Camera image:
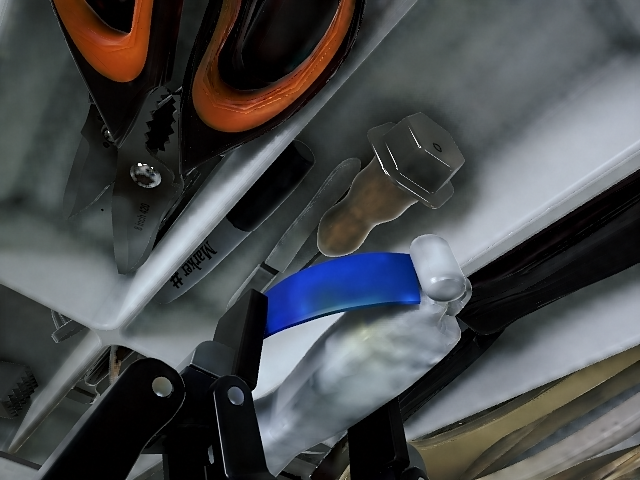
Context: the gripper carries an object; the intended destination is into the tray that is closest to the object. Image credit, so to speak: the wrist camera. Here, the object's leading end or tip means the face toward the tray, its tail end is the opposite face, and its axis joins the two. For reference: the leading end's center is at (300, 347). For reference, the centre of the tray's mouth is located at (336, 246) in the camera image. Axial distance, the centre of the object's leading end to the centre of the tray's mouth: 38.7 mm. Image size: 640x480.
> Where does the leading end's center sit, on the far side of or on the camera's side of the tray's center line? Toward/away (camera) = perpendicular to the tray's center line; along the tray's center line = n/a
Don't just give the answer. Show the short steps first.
Leading end at (300, 347), tray at (336, 246)
Gap along the axis ≈ 38.7 mm
Pushed straight in, it lands at (310, 279)
Its miss has a component of 36.0 px away from the camera
Scale that way ≈ 1.68 px/mm
Offset = 36.0 / 1.68 = 21.4 mm
=> Far side
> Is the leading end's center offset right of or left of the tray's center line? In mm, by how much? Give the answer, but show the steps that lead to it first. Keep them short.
Leading end at (300, 347), tray at (336, 246)
Gap along the axis ≈ 38.7 mm
Pushed straight in, it lands at (310, 279)
Its miss has a component of 21.8 px left
Scale that way ≈ 2.24 px/mm
Offset = 21.8 / 2.24 = 9.7 mm
=> Left, 9.7 mm
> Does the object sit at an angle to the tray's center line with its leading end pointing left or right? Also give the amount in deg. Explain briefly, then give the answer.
Leading end at (300, 347)
20 mm back along its center line: (300, 390)
If it were straight, that would be at (294, 394)
The difference has a component of 5.5 px right
At about 2.85 px/mm, that's 5.5 / 2.85 = 1.9 mm
Its tail end leans asin(1.9 / 20) = 5° that way, so its leading end points left
=> Left, 5°
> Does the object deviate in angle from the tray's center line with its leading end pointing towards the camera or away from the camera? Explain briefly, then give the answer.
If it were straight, the object would be seen about 53° from end-on
It's seen about 47° from end-on
Its tail end leans 53 - 47 = 6° towards the camera, so its leading end points away from the camera
=> Away
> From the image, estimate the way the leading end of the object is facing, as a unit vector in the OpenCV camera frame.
[-0.02, -0.53, 0.85]
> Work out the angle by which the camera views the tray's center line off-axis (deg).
39°
